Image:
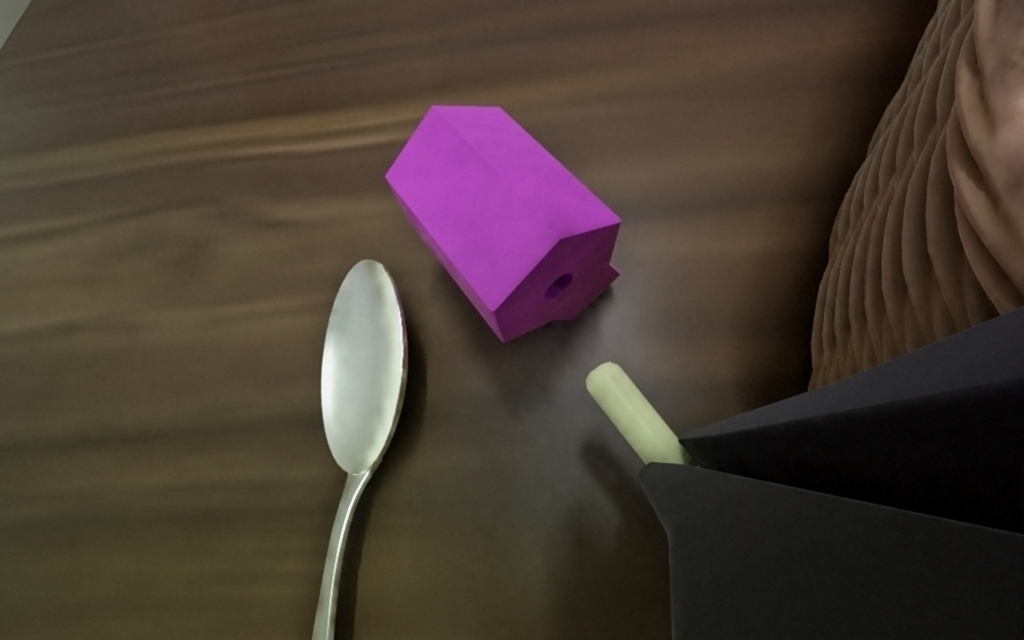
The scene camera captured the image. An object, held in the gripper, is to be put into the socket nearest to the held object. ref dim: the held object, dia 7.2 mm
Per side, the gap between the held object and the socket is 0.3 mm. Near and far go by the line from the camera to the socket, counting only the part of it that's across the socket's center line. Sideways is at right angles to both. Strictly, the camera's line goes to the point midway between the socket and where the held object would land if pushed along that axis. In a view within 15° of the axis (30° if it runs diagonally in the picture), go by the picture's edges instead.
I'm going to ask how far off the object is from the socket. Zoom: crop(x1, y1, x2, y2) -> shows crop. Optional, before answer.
crop(460, 270, 720, 530)
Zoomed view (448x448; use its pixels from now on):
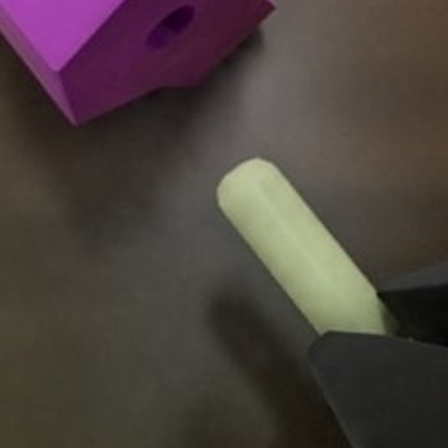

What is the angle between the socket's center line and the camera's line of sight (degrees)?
70°

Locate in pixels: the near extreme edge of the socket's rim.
[162, 19]

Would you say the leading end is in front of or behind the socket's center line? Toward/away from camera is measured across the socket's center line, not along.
in front

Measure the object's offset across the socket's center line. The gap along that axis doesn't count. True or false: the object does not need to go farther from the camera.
False

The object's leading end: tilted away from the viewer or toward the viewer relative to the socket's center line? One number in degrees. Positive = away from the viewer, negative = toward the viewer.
-5

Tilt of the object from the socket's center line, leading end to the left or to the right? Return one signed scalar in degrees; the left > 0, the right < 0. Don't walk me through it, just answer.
-2

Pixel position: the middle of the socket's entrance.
[169, 28]

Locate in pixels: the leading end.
[234, 170]

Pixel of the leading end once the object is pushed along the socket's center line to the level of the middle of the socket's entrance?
[131, 50]

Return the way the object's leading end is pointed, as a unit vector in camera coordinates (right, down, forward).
[-0.58, -0.77, 0.27]

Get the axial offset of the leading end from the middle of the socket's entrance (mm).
18.2 mm
